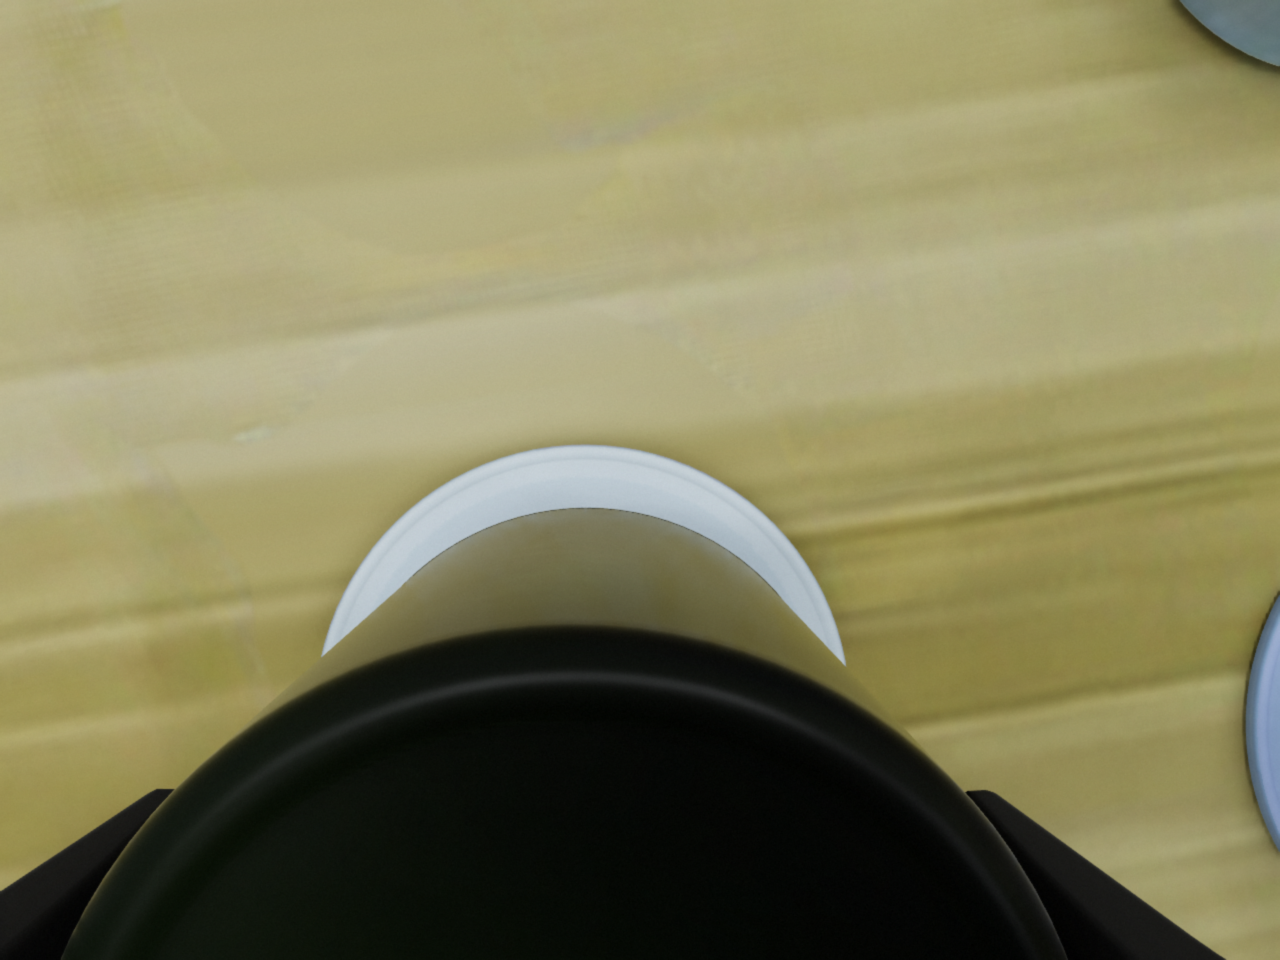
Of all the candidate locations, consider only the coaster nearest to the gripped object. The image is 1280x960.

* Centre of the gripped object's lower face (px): [587, 757]
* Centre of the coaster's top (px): [585, 712]
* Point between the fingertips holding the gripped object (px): [580, 833]
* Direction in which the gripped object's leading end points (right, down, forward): [-0.04, -0.06, 1.00]
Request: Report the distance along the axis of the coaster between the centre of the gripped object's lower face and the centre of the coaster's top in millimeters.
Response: Unclear from nearly end-on: roughly 10 to 31 mm. A look from the side would help.
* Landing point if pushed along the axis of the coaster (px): [588, 723]
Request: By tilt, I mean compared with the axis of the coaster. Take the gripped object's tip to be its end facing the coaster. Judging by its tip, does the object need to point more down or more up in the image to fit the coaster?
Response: down
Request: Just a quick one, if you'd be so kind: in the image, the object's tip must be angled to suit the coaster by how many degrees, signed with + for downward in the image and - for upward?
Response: +2.9°
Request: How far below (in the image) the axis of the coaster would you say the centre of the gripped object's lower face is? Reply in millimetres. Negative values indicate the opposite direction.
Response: 1.9
